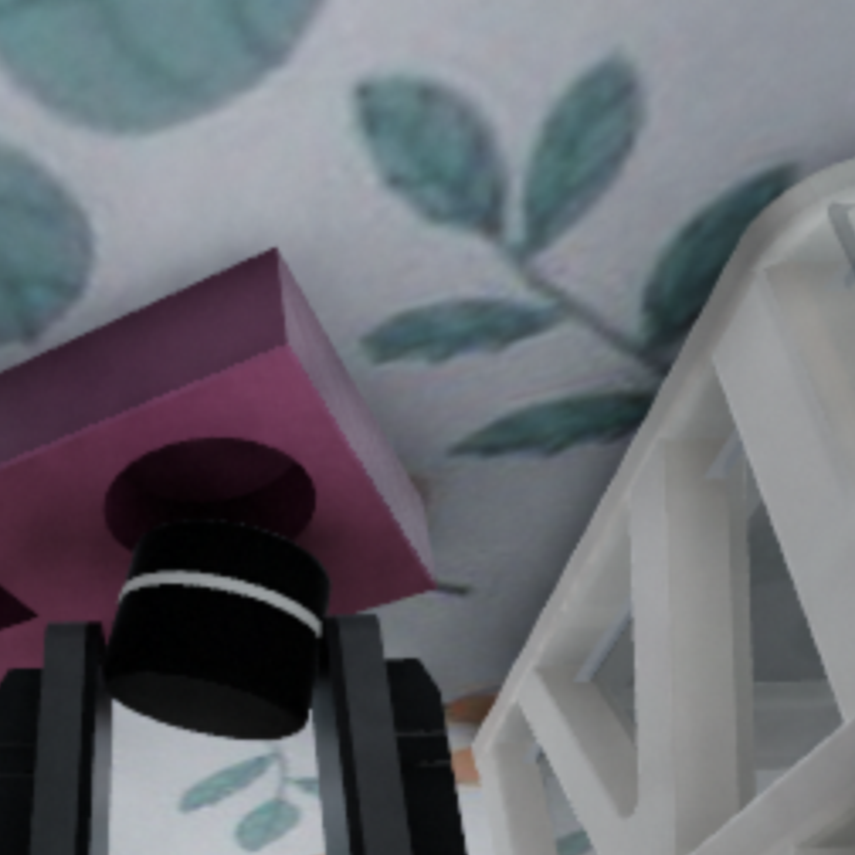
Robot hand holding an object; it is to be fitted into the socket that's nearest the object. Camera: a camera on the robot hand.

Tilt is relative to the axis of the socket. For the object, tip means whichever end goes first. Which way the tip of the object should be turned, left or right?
It should be turned to the left.
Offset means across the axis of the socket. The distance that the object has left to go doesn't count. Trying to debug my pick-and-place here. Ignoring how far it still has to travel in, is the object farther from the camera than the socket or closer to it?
Farther
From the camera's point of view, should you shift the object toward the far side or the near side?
The near side
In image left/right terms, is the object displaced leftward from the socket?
No
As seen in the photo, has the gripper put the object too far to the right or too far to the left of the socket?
It has put it too far to the right.
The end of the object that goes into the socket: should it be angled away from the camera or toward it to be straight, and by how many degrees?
Away from the camera, 10°
